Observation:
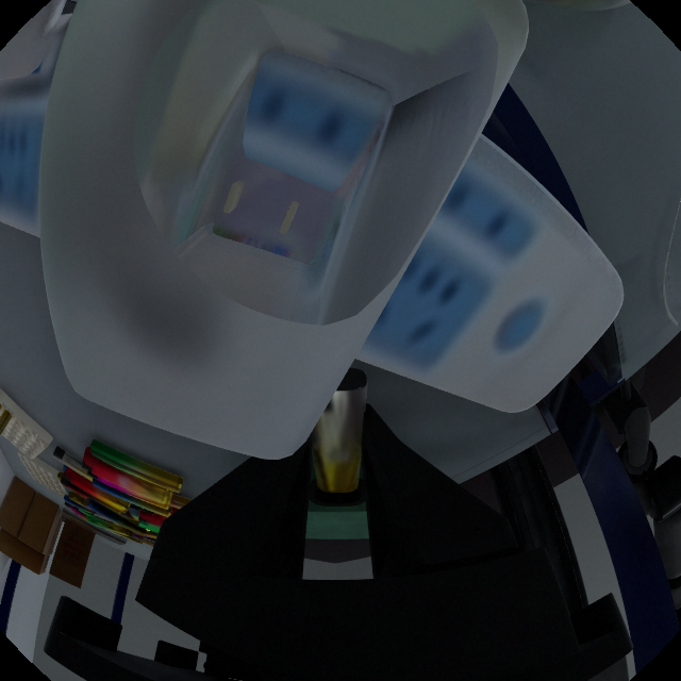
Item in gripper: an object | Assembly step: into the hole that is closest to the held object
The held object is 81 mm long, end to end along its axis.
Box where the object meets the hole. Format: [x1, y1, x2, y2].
[260, 380, 430, 550]
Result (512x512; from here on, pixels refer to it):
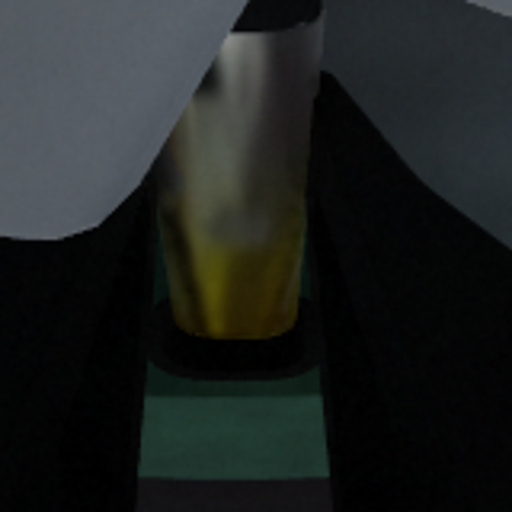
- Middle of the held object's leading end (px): (235, 315)
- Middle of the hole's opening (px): (235, 334)
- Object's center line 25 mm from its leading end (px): (233, 248)
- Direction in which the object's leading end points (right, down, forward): [0.01, 0.78, 0.62]
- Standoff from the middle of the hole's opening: 2 mm
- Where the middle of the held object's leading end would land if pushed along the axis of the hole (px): (235, 321)
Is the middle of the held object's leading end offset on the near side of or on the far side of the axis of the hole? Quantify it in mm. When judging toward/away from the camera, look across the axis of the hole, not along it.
3 mm to the far side
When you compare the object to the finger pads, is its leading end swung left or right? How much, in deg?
0 deg
